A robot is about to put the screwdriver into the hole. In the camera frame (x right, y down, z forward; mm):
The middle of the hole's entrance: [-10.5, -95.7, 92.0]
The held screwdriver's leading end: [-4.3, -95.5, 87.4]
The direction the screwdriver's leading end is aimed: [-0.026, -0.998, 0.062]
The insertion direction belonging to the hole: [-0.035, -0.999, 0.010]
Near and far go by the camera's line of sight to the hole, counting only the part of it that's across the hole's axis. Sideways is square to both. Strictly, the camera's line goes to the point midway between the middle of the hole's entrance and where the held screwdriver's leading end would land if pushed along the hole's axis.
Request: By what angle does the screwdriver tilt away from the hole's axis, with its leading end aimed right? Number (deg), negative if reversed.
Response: 0.6
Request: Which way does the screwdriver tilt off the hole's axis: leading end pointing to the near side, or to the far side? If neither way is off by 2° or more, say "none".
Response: Far side
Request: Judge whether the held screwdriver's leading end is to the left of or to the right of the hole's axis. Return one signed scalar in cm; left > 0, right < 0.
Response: -0.60
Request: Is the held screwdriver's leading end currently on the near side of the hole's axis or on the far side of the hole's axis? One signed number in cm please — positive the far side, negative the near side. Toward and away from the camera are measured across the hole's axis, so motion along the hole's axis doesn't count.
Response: -0.49
